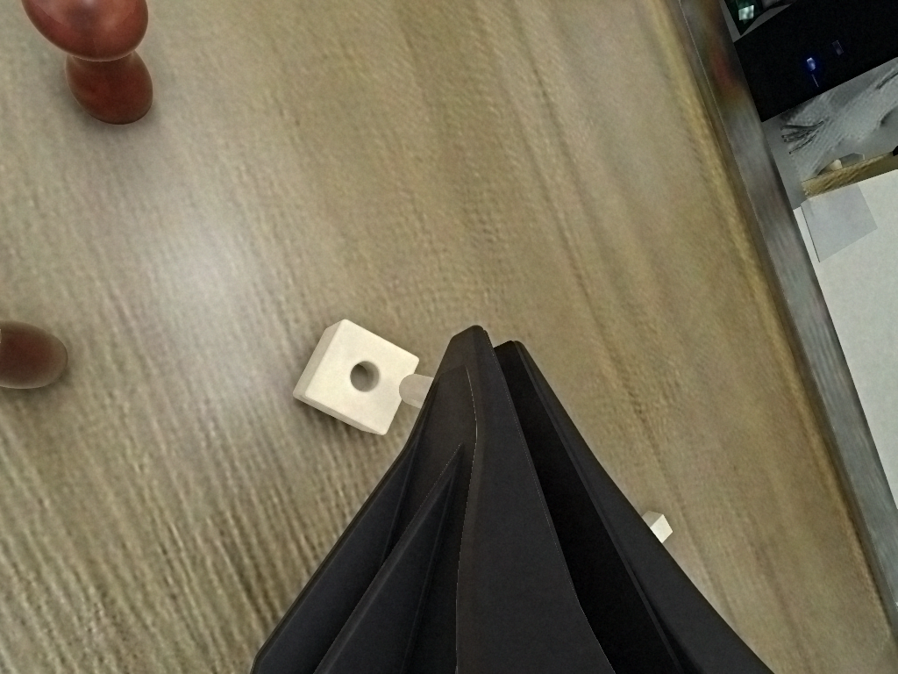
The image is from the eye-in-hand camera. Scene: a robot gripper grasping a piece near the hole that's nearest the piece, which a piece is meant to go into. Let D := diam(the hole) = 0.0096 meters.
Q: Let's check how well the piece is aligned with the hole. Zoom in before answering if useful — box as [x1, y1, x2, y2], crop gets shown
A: [320, 300, 450, 430]
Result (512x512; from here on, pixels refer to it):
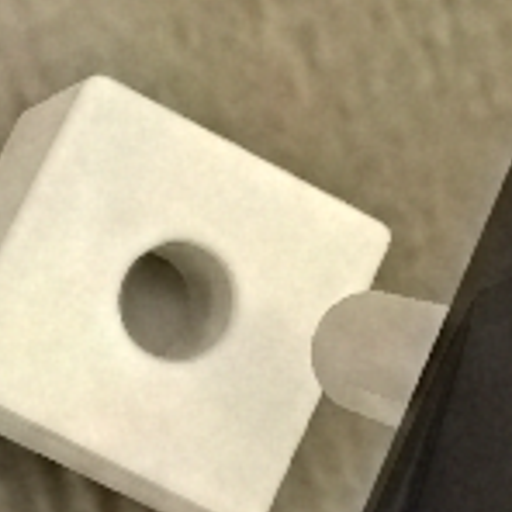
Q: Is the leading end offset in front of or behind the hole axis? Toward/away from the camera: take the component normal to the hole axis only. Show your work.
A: Leading end at x=367, y=351, hole at x=179, y=301
Gap along the axis ≈ 27.5 mm
Pushed straight in, it lands at x=256, y=353
Its miss has a component of 73.7 px away from the viewer
Scale that way ≈ 11.55 px/mm
Offset = 73.7 / 11.55 = 6.4 mm
=> Behind
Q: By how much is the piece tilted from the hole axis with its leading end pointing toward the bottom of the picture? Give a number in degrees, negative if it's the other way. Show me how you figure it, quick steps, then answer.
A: Leading end at x=367, y=351
10 mm back along its center line: x=411, y=364
If it were straight, that would be at x=417, y=350
The difference has a component of 14.1 px toward the bottom of the picture
At about 14.57 px/mm, that's 14.1 / 14.57 = 1.0 mm
Its back end leans asin(1.0 / 10) = 6° that way, so its leading end points toward the top of the picture
=> -6
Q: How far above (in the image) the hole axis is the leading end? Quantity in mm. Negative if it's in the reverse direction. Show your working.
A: Leading end at x=367, y=351, hole at x=179, y=301
Gap along the axis ≈ 27.5 mm
Pushed straight in, it lands at x=256, y=353
Its miss has a component of 56.9 px toward the bottom of the picture
Scale that way ≈ 11.95 px/mm
Offset = 56.9 / 11.95 = 4.8 mm
=> -4.8
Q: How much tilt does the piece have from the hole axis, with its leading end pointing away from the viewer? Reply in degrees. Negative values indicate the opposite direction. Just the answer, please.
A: 3
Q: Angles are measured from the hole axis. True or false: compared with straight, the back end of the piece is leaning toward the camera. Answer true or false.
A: true
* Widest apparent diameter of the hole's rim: 124 px
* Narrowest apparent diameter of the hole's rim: 119 px
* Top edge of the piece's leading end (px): x=366, y=290
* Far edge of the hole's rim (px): x=239, y=297
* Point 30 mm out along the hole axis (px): x=291, y=289
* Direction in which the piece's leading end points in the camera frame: [-0.36, -0.01, 0.93]
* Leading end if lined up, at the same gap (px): x=280, y=290
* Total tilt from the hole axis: 6 degrees
